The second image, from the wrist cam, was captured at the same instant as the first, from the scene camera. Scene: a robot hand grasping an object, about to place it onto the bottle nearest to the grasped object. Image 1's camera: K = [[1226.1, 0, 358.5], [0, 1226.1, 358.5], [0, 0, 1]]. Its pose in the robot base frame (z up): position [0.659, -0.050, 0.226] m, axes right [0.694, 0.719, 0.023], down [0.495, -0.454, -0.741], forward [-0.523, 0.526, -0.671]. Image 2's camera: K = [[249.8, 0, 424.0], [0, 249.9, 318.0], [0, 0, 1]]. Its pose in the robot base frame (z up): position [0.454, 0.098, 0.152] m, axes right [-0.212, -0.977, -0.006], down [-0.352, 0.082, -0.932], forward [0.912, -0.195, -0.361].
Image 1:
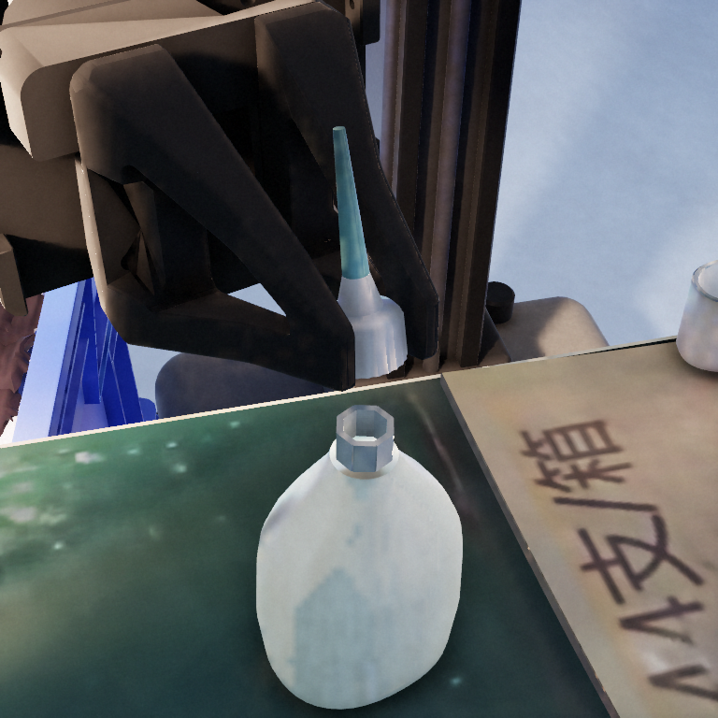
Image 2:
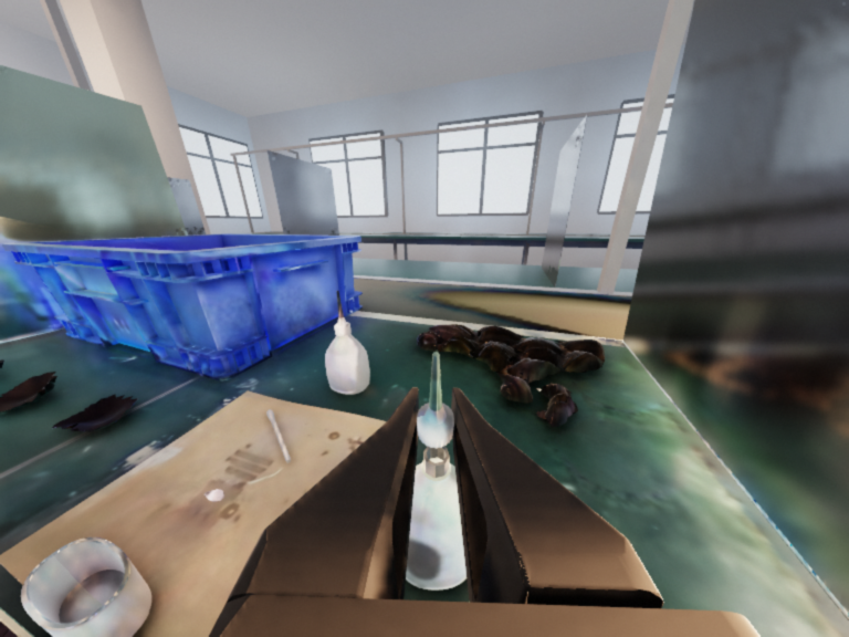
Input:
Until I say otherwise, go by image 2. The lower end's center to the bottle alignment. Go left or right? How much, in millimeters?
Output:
0.6 mm right
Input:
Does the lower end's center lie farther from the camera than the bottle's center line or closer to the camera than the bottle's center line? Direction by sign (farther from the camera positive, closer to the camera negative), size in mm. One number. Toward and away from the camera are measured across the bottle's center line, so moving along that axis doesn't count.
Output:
-1.7
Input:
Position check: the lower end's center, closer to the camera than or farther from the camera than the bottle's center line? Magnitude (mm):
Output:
1.7 mm closer
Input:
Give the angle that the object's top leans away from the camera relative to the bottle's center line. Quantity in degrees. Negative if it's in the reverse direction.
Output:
-15
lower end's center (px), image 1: (366, 359)
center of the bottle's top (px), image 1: (365, 425)
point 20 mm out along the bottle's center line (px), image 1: (368, 351)
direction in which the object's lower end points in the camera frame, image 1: [0.10, 0.87, 0.47]
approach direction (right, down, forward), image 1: [-0.02, 0.74, 0.67]
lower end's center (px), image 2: (435, 430)
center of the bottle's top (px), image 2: (436, 454)
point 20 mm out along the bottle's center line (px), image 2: (436, 420)
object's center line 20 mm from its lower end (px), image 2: (435, 402)
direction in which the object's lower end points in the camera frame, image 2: [0.02, 0.80, 0.60]
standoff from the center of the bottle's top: 16.3 mm
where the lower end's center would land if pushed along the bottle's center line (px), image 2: (434, 457)
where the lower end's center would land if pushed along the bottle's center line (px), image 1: (363, 419)
